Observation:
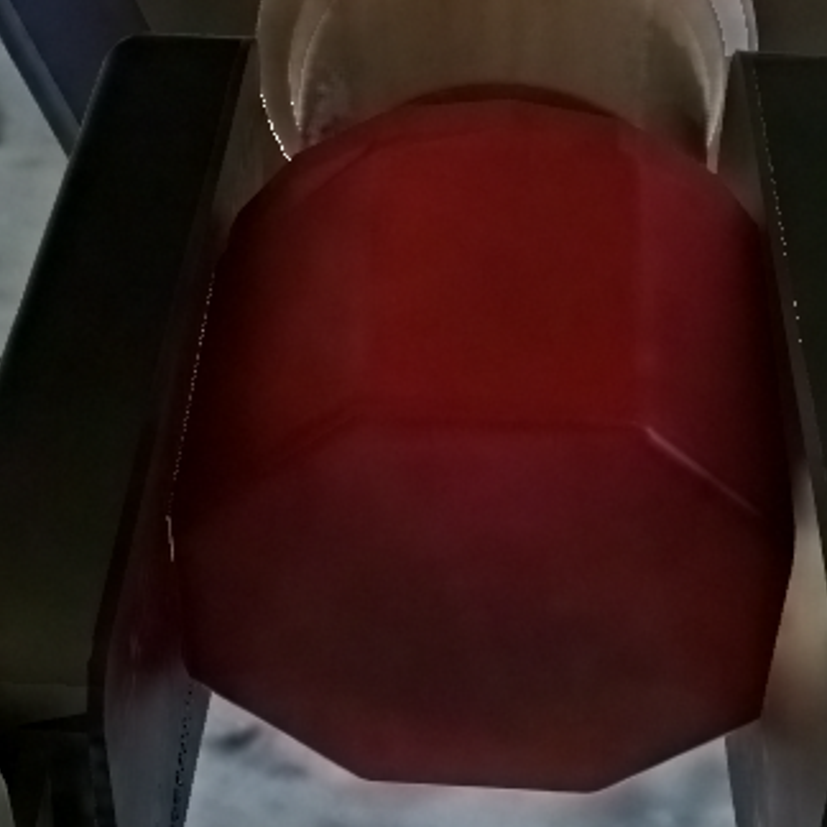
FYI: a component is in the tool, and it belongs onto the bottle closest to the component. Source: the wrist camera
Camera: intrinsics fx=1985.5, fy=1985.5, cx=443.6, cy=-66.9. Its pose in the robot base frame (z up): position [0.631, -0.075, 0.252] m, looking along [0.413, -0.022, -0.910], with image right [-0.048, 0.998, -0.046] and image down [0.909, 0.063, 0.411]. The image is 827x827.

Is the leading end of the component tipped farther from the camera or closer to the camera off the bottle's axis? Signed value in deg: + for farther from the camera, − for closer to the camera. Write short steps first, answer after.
If it were straight, the component would be seen about 35° from end-on
It's seen about 48° from end-on
Its rear end leans 48 - 35 = 13° farther from the camera, so its leading end points closer to the camera
Answer: -13
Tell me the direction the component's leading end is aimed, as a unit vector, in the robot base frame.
[-0.23, -0.01, -0.97]
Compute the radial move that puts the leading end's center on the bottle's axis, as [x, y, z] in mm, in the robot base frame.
[0.0, -0.1, 0.0]
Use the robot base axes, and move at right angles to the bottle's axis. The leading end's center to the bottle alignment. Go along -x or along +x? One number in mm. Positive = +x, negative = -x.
0.0
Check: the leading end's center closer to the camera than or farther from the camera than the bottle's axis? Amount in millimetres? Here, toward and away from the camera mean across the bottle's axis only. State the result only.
0.0 mm
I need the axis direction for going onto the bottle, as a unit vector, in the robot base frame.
[0.00, 0.00, -1.00]
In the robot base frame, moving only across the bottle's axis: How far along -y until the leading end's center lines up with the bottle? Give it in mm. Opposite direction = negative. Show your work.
Move right ≈ -0.1 mm, along [-0.03, 1.00, 0.00]
Move farther from the camera ≈ 0.0 mm, along [1.00, 0.03, 0.00]
y: -0.1 × 1.0 + 0.0 × 0.03 = -0.1 mm
Answer: 0.1
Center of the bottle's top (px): [498, 260]
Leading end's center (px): [498, 309]
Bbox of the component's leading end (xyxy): [217, 98, 781, 486]
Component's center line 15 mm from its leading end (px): [488, 623]
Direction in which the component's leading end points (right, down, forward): [0.05, -0.61, 0.79]
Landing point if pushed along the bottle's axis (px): [500, 260]
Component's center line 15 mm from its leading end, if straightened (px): [489, 557]
